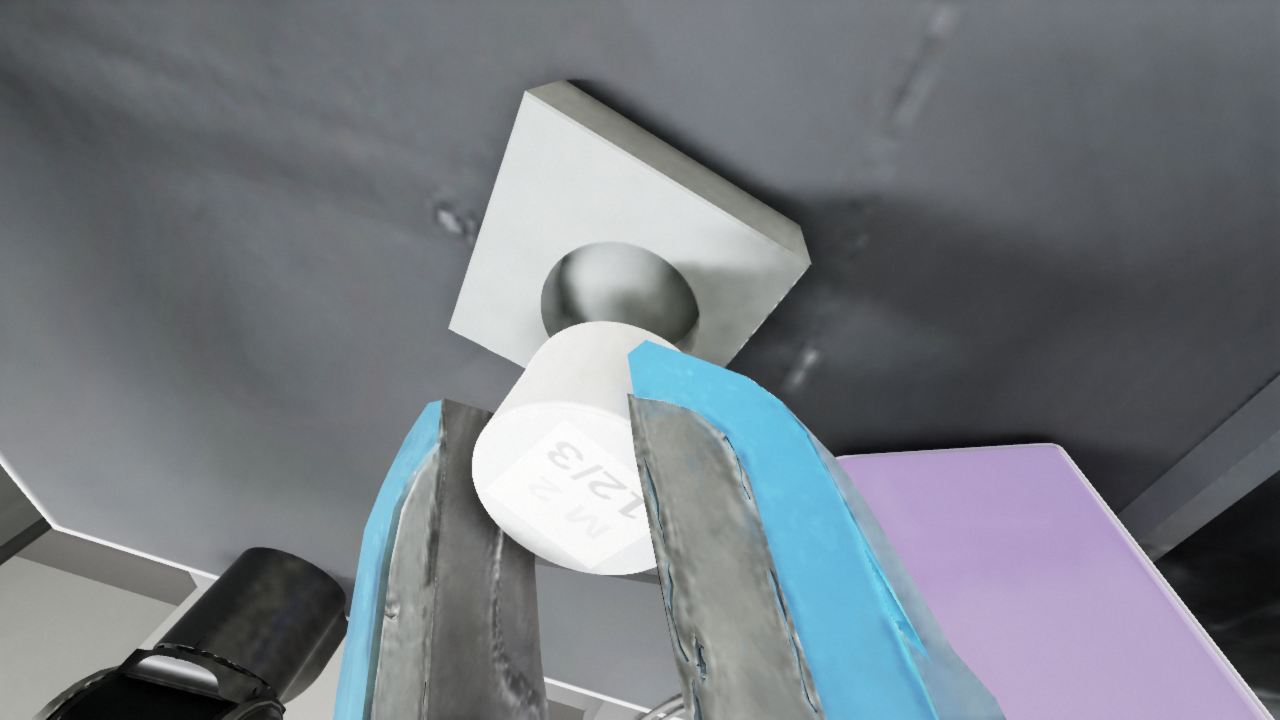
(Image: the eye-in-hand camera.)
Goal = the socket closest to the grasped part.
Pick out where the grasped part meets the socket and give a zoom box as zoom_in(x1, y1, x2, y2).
zoom_in(390, 110, 850, 570)
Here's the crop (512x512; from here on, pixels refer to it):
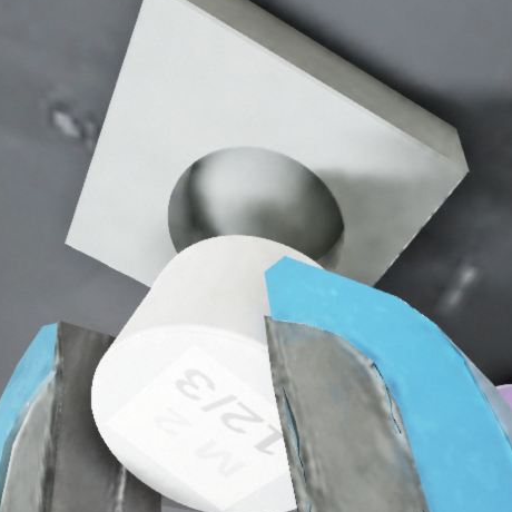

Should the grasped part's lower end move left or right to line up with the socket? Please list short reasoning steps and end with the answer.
Leading end at (252, 330), socket at (254, 233)
Gap along the axis ≈ 32.4 mm
Pushed straight in, it lands at (280, 245)
Its miss has a component of 29.0 px right
Scale that way ≈ 4.13 px/mm
Offset = 29.0 / 4.13 = 7.0 mm
Answer: Left

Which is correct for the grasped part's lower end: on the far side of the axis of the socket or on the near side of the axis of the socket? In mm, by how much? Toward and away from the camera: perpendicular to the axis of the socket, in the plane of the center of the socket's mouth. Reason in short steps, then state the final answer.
Leading end at (252, 330), socket at (254, 233)
Gap along the axis ≈ 32.4 mm
Pushed straight in, it lands at (280, 245)
Its miss has a component of 2.1 px to the far side
Scale that way ≈ 3.5 px/mm
Offset = 2.1 / 3.5 = 0.6 mm
Answer: 0.6 mm to the far side

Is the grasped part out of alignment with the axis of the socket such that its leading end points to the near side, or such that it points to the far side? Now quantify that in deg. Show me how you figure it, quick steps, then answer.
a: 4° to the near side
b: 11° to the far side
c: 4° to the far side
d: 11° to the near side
If it were straight, the grasped part would be seen about 42° from end-on
It's seen about 38° from end-on
Its tail end leans 42 - 38 = 4° to the near side, so its leading end points to the far side
Answer: c
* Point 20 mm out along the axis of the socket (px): (234, 279)
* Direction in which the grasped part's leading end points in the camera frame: [0.19, -0.50, 0.85]
